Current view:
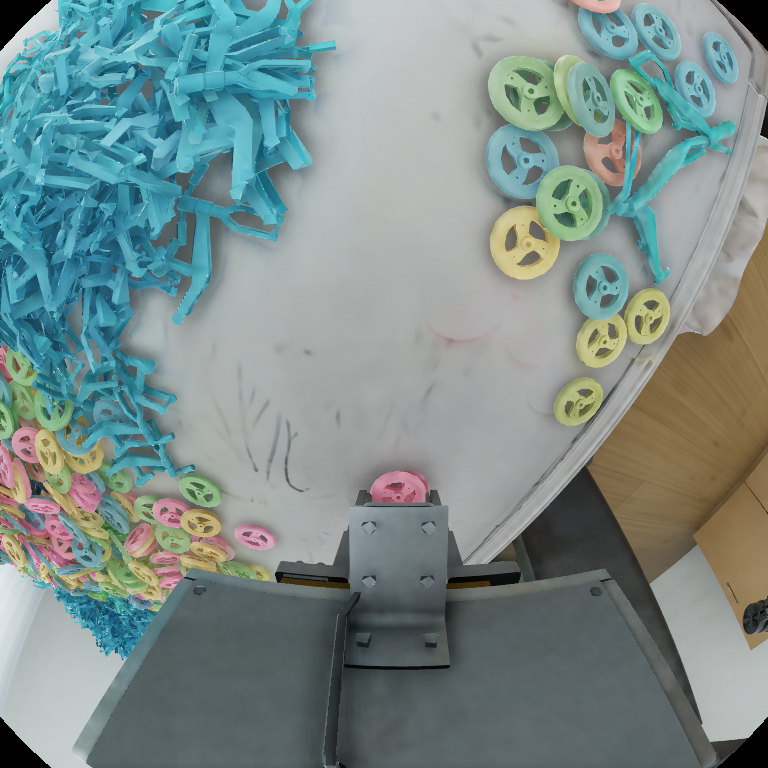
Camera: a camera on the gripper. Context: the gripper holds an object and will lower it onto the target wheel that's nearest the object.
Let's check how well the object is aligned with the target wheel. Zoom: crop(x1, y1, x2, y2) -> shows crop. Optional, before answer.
crop(350, 450, 460, 560)
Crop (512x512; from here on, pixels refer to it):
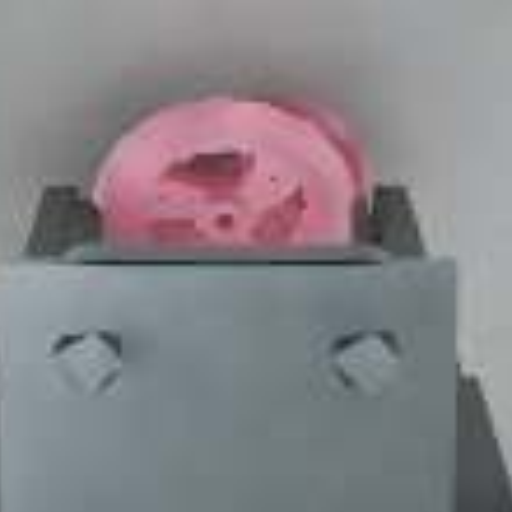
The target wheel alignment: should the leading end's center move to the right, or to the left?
right
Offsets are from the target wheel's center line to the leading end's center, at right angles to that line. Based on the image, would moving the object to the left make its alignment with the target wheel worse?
Yes
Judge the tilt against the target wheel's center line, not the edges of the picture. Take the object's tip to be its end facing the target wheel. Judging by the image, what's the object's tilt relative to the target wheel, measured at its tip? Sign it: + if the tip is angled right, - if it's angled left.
3°
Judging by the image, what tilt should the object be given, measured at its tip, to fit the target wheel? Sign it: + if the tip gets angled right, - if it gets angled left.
-3°
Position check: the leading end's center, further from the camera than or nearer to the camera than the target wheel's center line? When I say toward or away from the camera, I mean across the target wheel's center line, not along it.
nearer
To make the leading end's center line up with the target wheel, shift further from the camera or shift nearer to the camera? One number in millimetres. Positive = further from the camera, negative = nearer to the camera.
+7.4
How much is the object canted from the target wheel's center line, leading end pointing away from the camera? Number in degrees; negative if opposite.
+11
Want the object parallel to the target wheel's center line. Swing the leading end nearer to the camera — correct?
yes
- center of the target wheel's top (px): (245, 199)
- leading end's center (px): (225, 194)
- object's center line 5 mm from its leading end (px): (225, 221)
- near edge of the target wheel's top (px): (238, 119)
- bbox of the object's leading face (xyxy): [98, 93, 351, 285]
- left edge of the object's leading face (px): (98, 201)
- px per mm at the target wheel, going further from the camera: 5.0
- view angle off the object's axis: 40°
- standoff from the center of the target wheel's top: 5.0 mm
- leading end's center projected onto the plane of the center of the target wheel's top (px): (222, 163)
